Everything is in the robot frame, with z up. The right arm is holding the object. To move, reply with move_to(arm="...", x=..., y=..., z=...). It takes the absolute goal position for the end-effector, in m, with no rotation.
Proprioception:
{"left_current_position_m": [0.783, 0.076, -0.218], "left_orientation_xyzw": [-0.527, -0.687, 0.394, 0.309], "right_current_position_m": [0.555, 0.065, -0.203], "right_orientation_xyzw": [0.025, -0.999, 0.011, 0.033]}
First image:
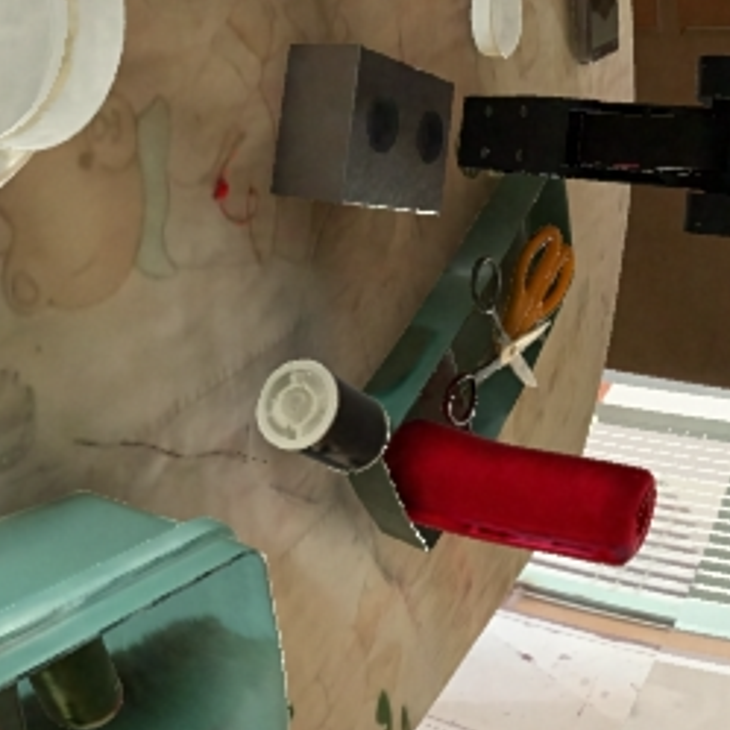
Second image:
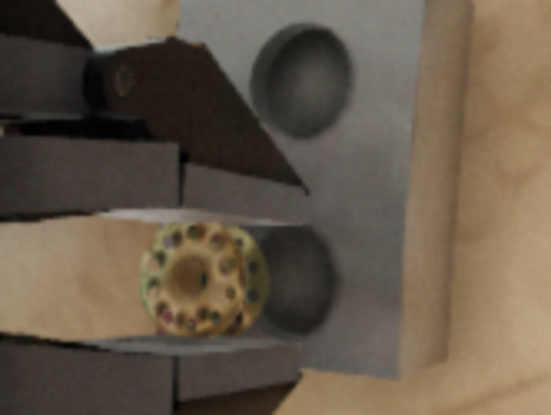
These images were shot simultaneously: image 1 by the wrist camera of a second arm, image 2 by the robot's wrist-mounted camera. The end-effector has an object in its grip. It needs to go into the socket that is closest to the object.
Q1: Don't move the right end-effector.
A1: move_to(arm="right", x=0.555, y=0.065, z=-0.203)
